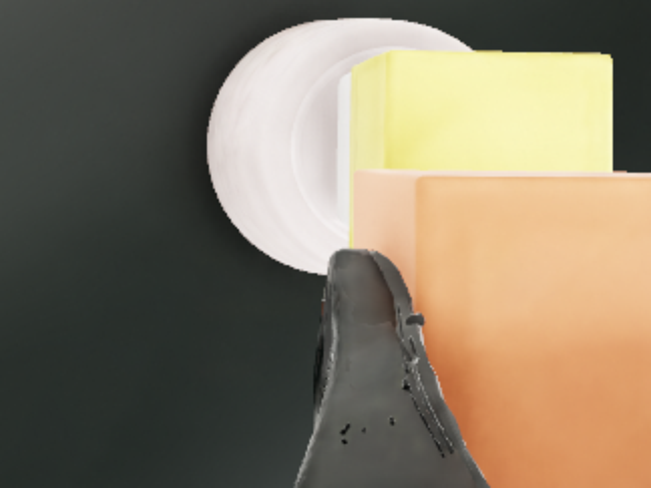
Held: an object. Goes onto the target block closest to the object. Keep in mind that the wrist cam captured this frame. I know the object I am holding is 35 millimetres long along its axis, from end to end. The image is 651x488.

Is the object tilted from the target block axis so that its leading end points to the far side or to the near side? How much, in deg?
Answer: 0.6° to the near side
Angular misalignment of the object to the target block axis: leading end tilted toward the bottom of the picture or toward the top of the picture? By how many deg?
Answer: 0.8° down
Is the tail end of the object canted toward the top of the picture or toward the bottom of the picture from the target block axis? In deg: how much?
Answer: 0.8° up
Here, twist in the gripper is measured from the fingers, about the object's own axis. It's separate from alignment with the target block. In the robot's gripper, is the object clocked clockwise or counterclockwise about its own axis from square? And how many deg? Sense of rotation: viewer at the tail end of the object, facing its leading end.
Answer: 0.7° counterclockwise
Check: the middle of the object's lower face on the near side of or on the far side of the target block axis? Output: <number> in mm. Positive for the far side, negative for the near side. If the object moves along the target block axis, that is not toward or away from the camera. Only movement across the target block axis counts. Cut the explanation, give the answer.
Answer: -2.7
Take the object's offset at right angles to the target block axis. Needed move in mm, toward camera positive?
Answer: -2.7 mm
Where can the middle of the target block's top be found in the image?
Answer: (498, 164)
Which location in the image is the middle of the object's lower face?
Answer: (481, 299)
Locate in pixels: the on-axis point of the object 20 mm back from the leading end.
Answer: (536, 325)
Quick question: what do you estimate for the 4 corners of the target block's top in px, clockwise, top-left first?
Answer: (384, 48), (615, 52), (615, 282), (381, 275)
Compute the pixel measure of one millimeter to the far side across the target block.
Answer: 6.7
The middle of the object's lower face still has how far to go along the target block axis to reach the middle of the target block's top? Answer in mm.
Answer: 17.1 mm
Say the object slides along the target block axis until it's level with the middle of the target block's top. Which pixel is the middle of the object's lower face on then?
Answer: (448, 281)
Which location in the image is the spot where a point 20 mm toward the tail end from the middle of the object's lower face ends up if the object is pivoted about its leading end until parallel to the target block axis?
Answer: (533, 327)
